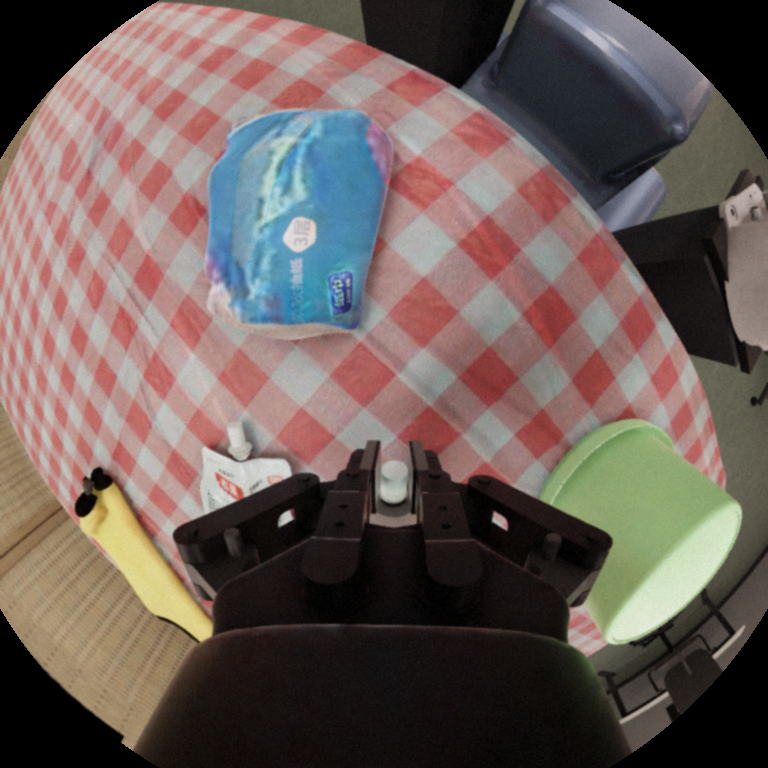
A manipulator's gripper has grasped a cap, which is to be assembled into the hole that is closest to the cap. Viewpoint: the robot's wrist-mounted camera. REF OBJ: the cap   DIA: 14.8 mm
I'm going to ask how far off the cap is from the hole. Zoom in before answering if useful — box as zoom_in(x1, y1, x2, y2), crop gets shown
zoom_in(340, 430, 440, 530)
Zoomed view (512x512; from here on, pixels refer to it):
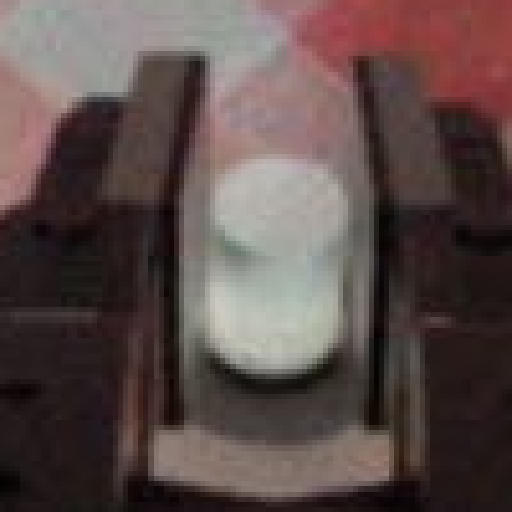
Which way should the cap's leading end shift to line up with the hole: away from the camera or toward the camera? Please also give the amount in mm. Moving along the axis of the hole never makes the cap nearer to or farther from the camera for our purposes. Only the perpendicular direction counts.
toward, 0.6 mm
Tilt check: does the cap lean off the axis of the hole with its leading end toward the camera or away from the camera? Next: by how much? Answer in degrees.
toward, 7°
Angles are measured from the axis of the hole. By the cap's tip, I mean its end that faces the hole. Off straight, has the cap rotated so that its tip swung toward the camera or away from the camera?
Toward the camera
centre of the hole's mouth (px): (273, 330)
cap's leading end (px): (271, 320)
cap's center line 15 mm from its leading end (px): (278, 229)
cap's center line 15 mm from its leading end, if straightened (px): (273, 243)
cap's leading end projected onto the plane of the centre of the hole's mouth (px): (271, 325)
